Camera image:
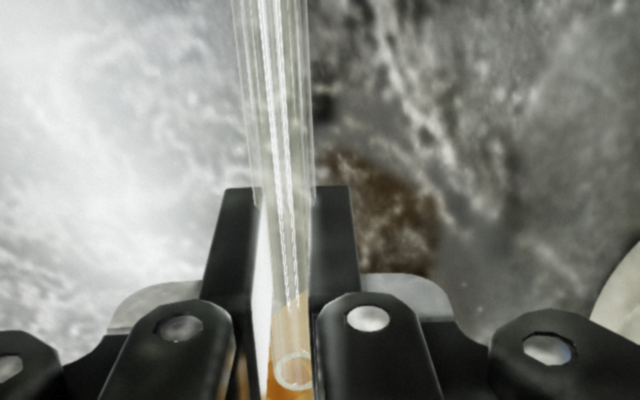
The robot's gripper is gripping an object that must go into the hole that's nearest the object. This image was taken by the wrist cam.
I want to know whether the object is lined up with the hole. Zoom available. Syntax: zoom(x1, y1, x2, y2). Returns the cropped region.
zoom(210, 180, 430, 400)
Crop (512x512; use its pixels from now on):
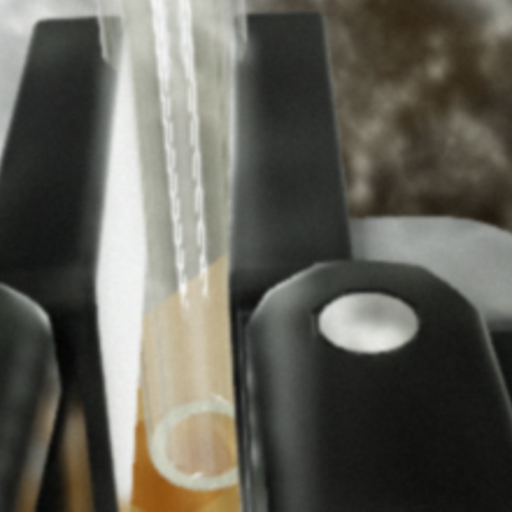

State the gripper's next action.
Swing the object's back end 5° right, pivoting on its leading end. Shift the object 3.3 mm left. Then push it straight in.
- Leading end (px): [206, 445]
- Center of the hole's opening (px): [170, 462]
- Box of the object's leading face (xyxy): [148, 400, 264, 493]
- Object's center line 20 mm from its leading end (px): [193, 282]
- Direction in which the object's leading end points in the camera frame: [0.03, 0.82, 0.57]
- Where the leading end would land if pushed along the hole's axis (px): [206, 461]
